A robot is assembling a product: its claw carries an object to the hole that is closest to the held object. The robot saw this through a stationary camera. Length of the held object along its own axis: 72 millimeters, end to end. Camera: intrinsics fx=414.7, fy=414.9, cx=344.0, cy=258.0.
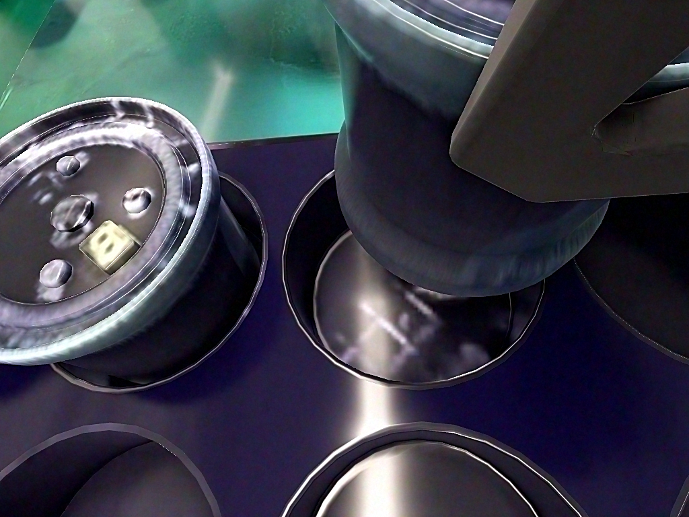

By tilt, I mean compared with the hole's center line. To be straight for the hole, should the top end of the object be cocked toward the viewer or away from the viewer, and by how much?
Away from the viewer, 4°
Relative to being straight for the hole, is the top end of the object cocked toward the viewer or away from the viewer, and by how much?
Toward the viewer, 4°
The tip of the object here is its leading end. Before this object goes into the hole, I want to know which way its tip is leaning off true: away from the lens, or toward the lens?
Away from the lens
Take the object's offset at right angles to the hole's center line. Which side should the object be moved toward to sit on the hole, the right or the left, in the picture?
left
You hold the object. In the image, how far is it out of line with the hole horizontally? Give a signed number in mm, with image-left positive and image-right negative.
-12.1 mm
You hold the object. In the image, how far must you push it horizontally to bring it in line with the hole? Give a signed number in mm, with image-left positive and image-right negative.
+12.1 mm
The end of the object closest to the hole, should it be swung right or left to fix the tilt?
It should be swung right.
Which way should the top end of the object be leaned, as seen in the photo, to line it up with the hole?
Left
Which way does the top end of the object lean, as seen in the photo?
Right
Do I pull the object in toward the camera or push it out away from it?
Pull it in toward the camera, 20.7 mm.
